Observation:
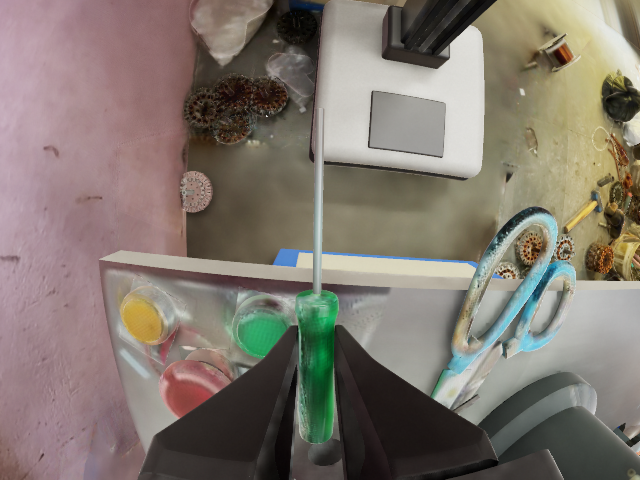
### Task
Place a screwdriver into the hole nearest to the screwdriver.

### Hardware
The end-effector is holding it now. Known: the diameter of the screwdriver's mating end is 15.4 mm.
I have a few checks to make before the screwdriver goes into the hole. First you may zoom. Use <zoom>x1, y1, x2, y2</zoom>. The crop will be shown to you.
<zoom>210, 290, 400, 480</zoom>
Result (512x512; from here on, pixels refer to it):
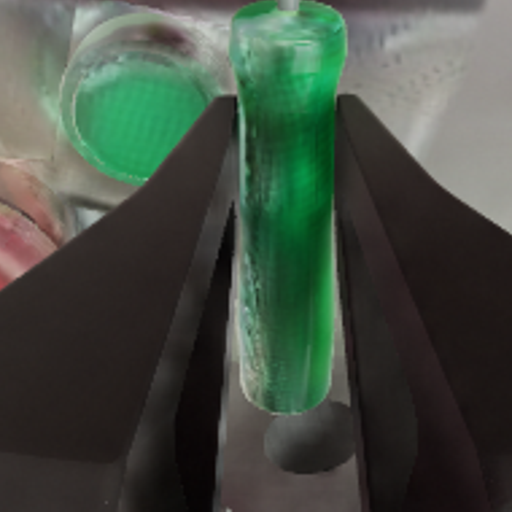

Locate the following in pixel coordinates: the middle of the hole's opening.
(313, 435)

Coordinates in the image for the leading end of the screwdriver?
(285, 397)

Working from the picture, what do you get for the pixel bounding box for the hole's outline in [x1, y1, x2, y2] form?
[264, 399, 364, 474]

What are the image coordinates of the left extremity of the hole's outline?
(264, 450)

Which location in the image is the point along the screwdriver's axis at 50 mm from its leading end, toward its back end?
(287, 164)

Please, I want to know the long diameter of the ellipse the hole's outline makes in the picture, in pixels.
102 px

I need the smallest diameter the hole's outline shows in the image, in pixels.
72 px

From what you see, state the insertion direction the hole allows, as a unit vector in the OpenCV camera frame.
[0.21, 0.96, 0.19]

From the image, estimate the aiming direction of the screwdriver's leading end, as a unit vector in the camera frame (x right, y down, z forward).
[-0.01, 0.98, 0.19]

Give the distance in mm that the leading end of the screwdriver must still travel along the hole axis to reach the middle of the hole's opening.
12.1 mm

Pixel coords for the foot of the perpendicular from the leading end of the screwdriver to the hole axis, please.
(299, 395)

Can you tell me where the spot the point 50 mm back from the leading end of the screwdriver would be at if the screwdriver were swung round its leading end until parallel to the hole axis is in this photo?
(208, 170)

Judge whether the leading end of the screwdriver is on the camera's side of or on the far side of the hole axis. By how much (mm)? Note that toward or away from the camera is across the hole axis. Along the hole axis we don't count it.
Far side, 0.7 mm

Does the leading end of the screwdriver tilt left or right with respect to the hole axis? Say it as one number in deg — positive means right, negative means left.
-13

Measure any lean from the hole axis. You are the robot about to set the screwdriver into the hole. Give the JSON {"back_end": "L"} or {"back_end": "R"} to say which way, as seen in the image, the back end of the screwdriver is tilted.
{"back_end": "R"}

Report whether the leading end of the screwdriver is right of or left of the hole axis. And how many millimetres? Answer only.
Left, 2.3 mm
